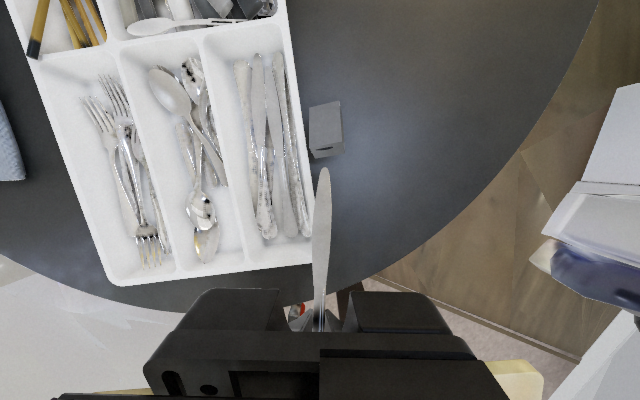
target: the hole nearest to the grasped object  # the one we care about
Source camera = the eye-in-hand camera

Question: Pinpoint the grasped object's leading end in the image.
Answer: (324, 167)

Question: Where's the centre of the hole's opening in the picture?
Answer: (324, 148)

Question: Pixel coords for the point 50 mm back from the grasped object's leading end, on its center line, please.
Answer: (323, 213)

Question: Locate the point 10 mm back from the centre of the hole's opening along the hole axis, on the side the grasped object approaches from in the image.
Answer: (324, 157)

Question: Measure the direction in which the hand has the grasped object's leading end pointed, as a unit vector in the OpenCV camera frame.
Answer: [0.04, -0.93, 0.37]

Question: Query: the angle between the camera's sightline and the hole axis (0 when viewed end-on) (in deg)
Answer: 53.3°

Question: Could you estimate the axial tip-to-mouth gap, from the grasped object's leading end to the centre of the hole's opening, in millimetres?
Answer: 19 mm

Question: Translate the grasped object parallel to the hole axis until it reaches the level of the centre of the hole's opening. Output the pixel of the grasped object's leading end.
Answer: (324, 152)

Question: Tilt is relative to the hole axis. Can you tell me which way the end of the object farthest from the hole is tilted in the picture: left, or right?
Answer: Left

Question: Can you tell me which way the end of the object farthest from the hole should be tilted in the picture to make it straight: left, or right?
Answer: Right

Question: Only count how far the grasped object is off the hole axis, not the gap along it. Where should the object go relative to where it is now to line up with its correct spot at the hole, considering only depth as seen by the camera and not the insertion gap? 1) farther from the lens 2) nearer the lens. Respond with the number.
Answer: 2

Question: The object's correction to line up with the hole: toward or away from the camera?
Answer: Toward
